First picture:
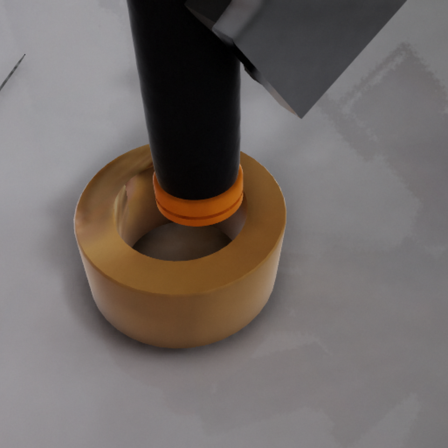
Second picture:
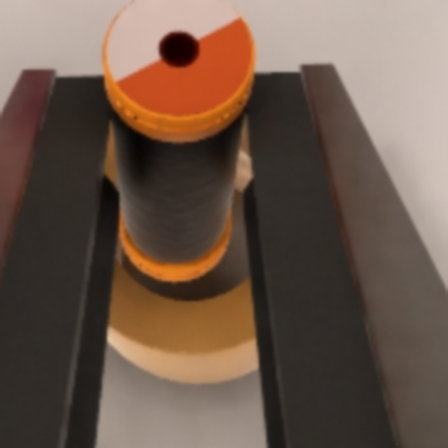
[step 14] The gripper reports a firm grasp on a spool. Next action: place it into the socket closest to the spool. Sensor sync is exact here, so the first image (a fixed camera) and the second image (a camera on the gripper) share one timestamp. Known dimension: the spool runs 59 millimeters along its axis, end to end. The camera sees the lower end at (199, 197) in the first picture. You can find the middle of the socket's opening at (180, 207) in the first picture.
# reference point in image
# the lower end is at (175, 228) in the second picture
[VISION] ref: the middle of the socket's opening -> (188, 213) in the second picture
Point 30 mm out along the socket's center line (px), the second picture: (172, 140)
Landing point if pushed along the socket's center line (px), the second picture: (176, 233)
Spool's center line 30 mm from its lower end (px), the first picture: (188, 57)
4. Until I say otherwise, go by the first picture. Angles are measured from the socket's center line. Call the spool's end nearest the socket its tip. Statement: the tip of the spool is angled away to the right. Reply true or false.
true
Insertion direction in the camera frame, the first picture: [0.02, 0.62, 0.78]
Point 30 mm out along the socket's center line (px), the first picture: (177, 80)
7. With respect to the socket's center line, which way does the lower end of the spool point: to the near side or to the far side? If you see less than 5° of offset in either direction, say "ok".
ok
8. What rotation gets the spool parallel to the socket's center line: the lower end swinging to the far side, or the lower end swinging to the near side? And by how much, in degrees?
Far side, 4°
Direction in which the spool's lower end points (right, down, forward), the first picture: [0.09, 0.67, 0.73]
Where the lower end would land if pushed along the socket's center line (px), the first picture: (199, 206)
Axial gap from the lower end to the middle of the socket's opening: 3 mm
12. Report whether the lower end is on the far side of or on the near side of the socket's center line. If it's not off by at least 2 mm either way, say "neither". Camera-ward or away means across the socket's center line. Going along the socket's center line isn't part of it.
neither
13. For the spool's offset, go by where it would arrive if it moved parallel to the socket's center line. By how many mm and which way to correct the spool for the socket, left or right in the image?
4 mm left
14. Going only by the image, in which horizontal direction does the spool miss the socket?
Rightward
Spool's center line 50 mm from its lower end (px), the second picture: (178, 83)
